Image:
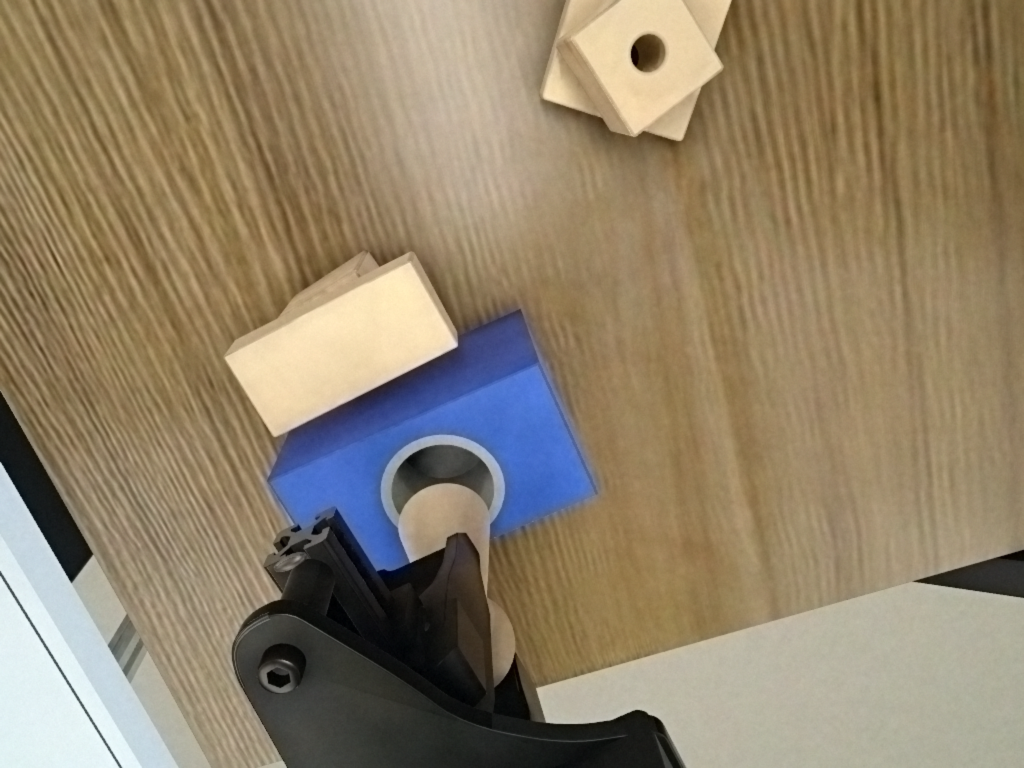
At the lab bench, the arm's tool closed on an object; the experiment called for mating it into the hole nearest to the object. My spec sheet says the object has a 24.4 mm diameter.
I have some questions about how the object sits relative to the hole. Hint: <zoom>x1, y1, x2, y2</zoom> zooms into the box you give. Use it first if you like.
<zoom>330, 390, 550, 610</zoom>
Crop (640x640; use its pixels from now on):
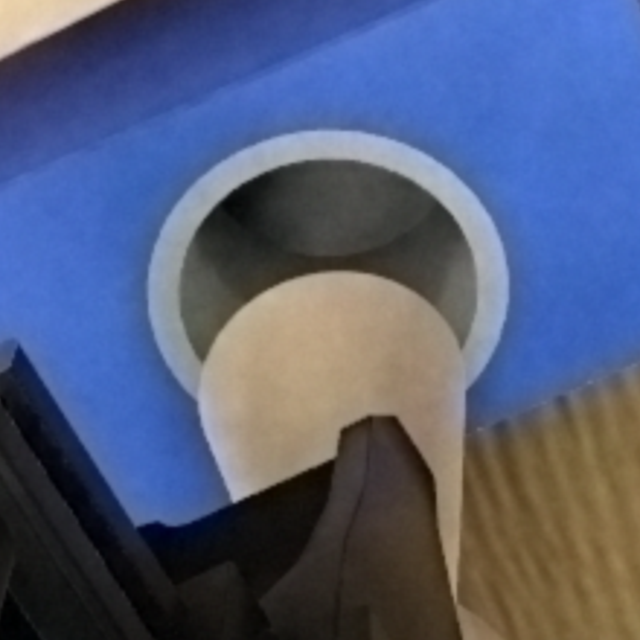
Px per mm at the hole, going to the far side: 9.0
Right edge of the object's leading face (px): (464, 380)
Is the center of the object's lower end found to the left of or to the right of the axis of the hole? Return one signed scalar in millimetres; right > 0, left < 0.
0.3
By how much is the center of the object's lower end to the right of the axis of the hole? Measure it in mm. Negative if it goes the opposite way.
0.3
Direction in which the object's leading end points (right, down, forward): [-0.17, -0.33, 0.93]
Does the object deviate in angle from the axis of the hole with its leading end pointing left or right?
Left
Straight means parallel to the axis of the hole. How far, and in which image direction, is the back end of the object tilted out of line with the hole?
5° to the right
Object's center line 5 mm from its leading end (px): (337, 416)
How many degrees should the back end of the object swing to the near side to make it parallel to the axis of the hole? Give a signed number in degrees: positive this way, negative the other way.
-1
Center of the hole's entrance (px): (329, 294)
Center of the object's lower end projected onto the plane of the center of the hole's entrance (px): (332, 297)
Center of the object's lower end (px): (333, 388)
